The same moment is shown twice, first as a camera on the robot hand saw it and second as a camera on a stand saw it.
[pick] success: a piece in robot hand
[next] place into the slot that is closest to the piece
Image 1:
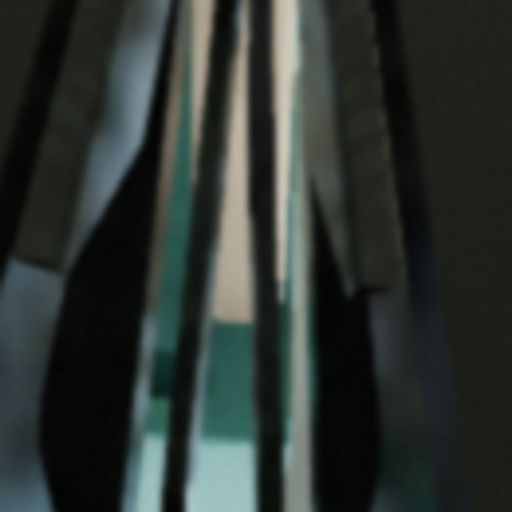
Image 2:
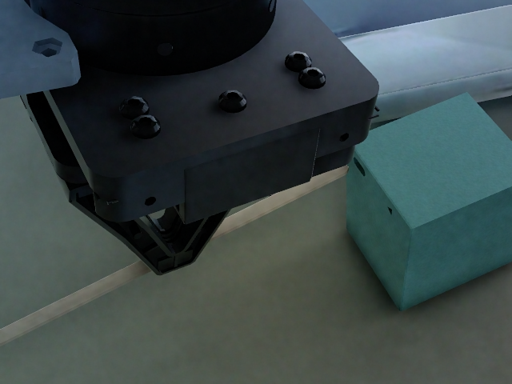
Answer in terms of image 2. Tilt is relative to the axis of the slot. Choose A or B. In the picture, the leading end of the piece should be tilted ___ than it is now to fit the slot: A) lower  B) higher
A
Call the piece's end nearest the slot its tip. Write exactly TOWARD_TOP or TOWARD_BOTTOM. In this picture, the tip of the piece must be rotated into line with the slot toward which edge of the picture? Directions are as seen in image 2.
TOWARD_BOTTOM
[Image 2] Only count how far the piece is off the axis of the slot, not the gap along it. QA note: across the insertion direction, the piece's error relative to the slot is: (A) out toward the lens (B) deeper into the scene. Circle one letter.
B
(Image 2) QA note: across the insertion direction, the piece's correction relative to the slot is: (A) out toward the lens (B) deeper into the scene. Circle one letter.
A
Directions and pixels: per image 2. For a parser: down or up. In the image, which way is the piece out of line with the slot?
up
